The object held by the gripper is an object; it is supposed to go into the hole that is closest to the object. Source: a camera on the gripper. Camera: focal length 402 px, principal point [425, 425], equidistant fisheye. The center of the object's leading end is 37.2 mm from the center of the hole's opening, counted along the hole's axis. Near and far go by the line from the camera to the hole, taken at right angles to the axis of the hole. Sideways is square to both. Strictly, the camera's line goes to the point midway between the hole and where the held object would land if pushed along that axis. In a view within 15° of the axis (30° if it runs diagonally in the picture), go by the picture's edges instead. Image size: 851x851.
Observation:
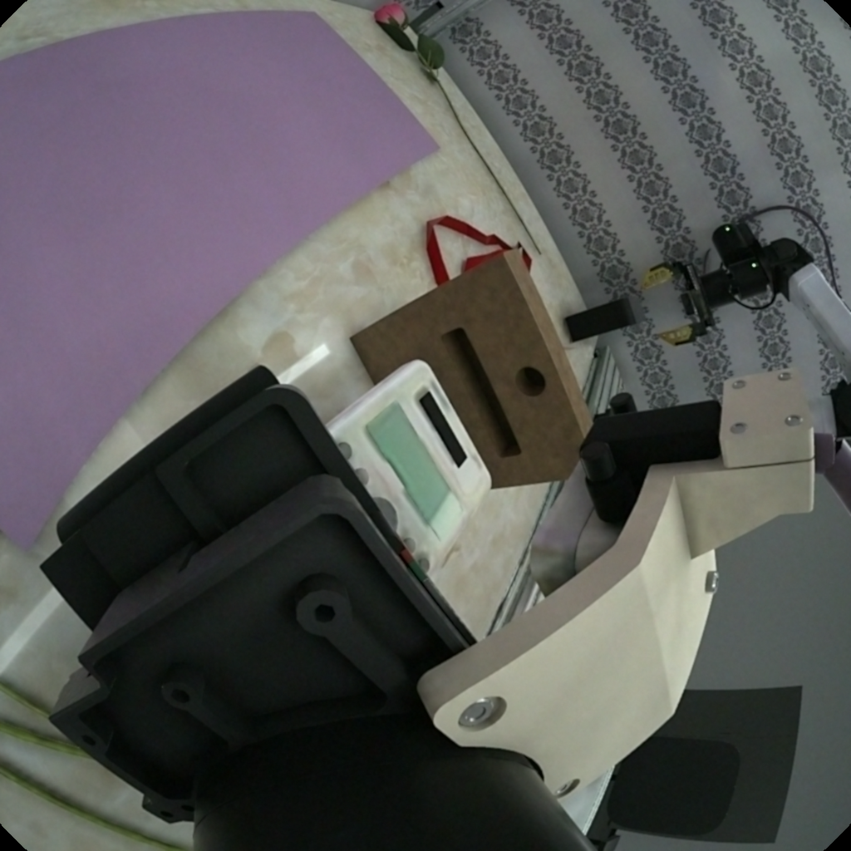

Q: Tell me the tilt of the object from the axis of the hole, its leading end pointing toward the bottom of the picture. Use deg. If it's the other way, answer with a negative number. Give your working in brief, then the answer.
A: Leading end at [454, 424]
50 mm back along its center line: [398, 485]
If it were straight, that would be at [396, 479]
The difference has a component of 5.6 px toward the bottom of the picture
At about 2.34 px/mm, that's 5.6 / 2.34 = 2.4 mm
Its rear end leans asin(2.4 / 50) = 3° that way, so its leading end points toward the top of the picture
So: -3

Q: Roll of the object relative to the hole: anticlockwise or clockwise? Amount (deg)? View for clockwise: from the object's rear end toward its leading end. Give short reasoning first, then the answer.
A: Across its leading end, its midline runs from [419, 363] to [485, 479]
Matched to the hole, that would run from [419, 362] to [484, 479]
So it's rolled about 0°
So: 0 degrees

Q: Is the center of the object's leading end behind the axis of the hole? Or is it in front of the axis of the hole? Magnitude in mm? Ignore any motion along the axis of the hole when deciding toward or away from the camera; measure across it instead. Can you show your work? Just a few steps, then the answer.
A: Leading end at [454, 424], hole at [482, 395]
Gap along the axis ≈ 37.2 mm
Pushed straight in, it lands at [485, 394]
Its miss has a component of 3.0 px toward the viewer
Scale that way ≈ 1.37 px/mm
Offset = 3.0 / 1.37 = 2.2 mm
So: in front, 2.2 mm
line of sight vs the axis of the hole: 37 degrees
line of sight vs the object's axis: 45 degrees
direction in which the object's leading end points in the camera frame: [0.52, -0.52, 0.68]
